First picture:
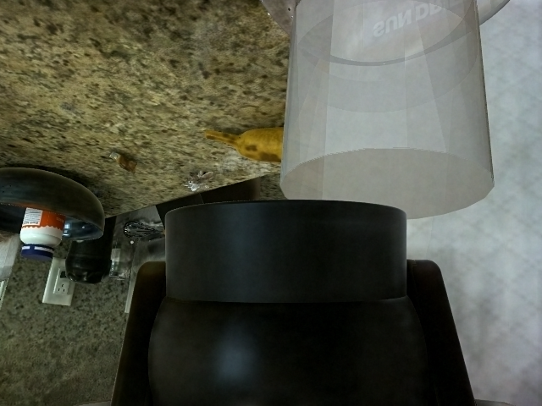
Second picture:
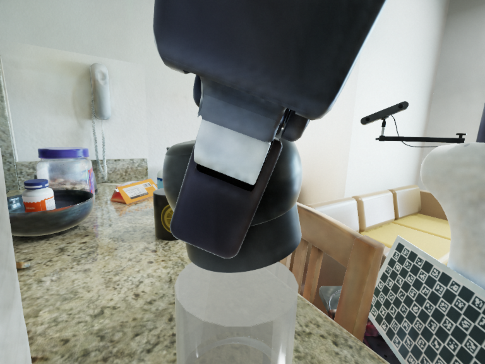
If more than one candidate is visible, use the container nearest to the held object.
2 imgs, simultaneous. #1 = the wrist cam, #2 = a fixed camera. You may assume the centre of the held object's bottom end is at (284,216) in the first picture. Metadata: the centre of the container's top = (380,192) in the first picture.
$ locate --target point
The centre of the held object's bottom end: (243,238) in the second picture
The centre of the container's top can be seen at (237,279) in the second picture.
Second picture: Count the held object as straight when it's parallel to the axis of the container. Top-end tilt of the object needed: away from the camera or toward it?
The top end needs tilting 3° away from the camera.

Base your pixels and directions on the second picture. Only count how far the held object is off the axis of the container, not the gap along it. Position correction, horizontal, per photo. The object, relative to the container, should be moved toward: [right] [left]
Left

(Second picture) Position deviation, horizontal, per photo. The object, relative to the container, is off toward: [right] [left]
Right

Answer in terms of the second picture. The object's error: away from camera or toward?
Away from the camera.

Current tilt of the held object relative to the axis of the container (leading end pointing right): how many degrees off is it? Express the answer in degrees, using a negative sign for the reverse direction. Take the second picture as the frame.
10
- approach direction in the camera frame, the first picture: [0.08, -0.95, 0.31]
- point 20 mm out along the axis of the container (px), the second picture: (238,224)
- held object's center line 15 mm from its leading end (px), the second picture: (238,205)
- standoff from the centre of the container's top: 7 mm
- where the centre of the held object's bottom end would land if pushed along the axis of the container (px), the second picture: (243,252)
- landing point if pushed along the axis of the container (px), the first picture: (286,186)

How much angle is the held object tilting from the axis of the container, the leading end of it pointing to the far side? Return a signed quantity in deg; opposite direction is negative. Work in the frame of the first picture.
-10
